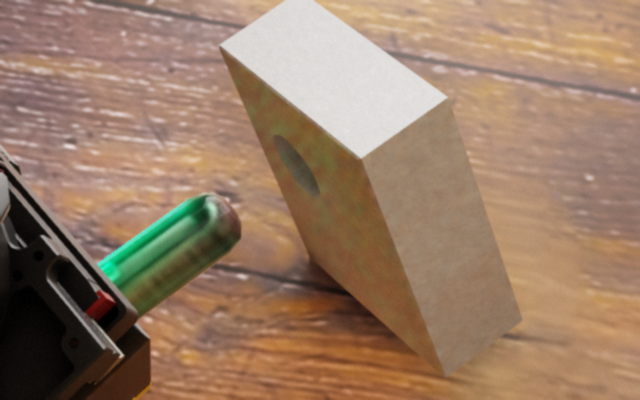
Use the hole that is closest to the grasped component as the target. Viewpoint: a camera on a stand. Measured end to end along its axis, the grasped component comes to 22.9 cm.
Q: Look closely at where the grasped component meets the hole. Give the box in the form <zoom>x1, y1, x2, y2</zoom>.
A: <zoom>120, 60, 370, 310</zoom>
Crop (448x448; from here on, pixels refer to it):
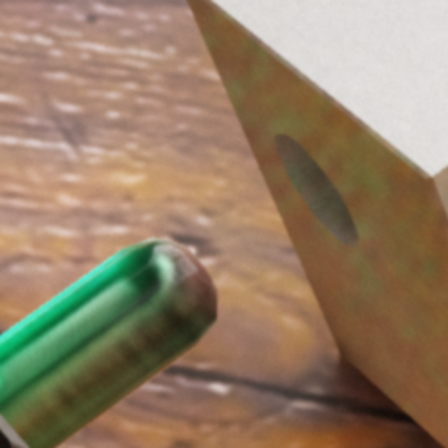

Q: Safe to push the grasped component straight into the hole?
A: Yes. It's lined up and straight, so guide it straight in.
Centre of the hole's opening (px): (316, 190)
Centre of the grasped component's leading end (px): (200, 268)
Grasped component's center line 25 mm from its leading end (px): (68, 363)
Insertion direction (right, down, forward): [0.79, -0.56, 0.24]
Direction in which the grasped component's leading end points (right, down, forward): [0.78, -0.57, 0.26]
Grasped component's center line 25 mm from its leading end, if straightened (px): (66, 361)
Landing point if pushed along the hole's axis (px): (314, 188)
